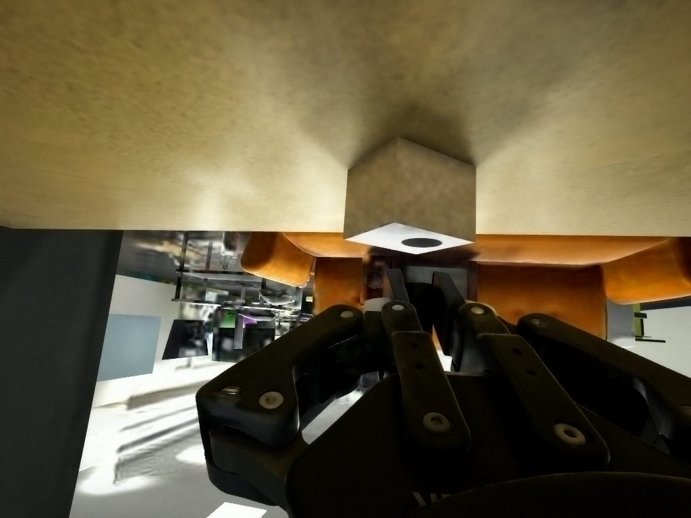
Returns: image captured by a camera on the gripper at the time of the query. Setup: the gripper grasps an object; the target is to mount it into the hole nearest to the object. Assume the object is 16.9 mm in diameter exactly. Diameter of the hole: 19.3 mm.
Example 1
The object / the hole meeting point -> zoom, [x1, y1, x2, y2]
[370, 210, 480, 320]
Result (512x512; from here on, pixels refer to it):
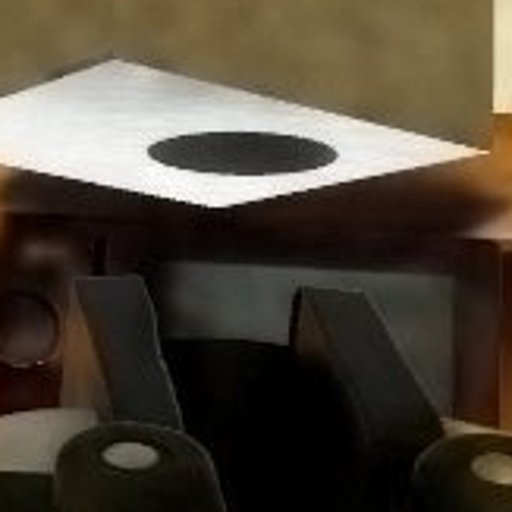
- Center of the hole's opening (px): (241, 154)
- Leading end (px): (213, 351)
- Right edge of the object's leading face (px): (299, 353)
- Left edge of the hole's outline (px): (146, 152)
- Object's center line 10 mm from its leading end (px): (212, 450)
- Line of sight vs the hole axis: 76°
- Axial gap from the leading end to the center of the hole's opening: 20.5 mm
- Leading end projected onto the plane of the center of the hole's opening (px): (219, 154)
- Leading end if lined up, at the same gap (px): (235, 352)
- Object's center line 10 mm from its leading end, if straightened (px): (210, 451)

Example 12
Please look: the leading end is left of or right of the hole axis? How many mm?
Left, 2.2 mm

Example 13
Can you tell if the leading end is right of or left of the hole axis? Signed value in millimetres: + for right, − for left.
-2.2

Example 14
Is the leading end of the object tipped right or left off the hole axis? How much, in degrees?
Left, 1°
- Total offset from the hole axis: 2.2 mm
